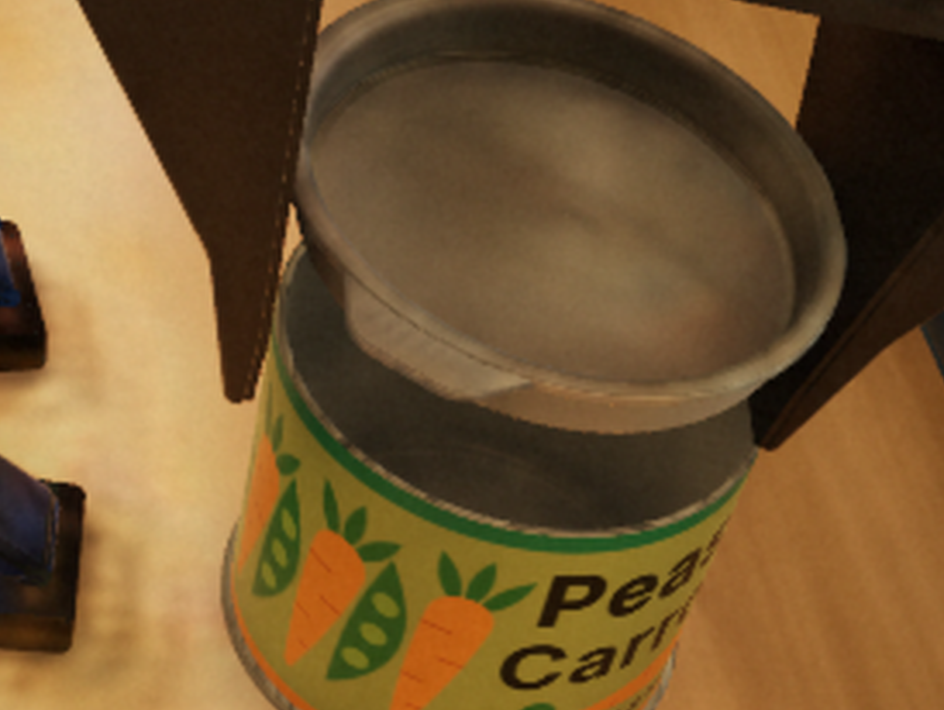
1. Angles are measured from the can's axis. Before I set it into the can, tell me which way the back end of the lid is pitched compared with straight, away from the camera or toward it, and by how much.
Toward the camera by 2°

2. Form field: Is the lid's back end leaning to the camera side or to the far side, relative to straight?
The back end leans 2° to the camera side.

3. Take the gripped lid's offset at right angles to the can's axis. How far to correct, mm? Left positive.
-0.9 mm

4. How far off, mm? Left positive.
0.9 mm

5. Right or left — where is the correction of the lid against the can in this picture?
Right

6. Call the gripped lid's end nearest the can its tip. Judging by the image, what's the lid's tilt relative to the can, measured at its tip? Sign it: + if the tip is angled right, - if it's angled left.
-2°

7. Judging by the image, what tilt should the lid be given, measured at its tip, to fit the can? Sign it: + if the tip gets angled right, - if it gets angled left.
2°

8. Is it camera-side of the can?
Yes.

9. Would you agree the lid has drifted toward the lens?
Yes

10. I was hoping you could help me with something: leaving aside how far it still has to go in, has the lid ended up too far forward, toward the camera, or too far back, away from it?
forward
